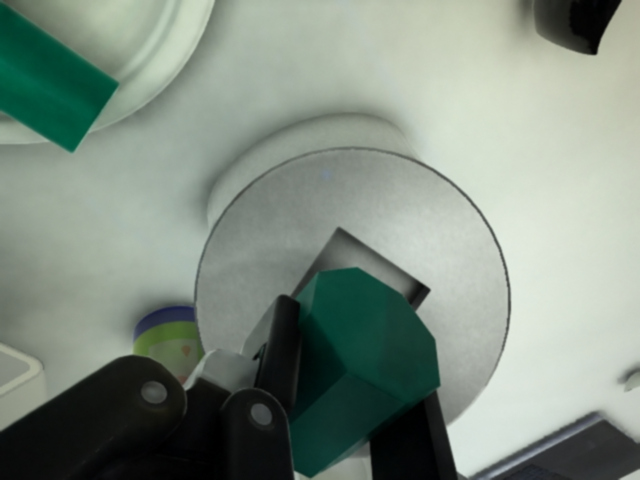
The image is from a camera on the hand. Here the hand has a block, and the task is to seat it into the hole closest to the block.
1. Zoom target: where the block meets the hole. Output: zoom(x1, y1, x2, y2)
zoom(190, 130, 520, 460)
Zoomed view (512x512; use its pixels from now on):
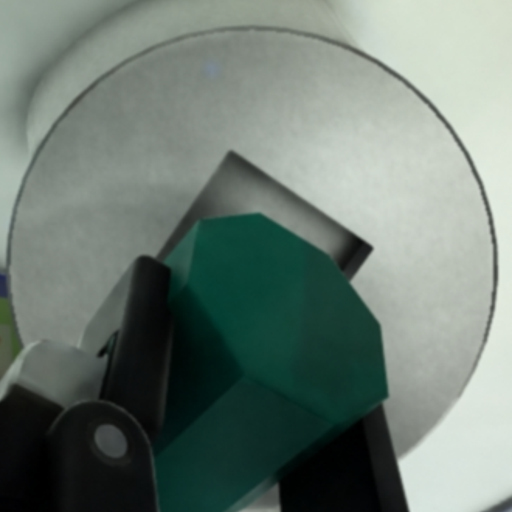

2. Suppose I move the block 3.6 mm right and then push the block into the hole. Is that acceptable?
Not yet. Swing the block's back end 4.6° right and 28.3° up in the image, pivoting on its leading end. Then make that move, and slide it straight in.

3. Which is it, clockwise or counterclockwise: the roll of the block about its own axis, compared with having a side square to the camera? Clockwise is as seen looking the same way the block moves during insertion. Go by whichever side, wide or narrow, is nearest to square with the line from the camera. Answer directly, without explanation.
clockwise
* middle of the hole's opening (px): (248, 274)
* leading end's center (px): (232, 297)
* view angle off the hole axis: 12.7°
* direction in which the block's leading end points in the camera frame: [0.11, -0.55, 0.83]
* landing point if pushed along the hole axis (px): (232, 272)
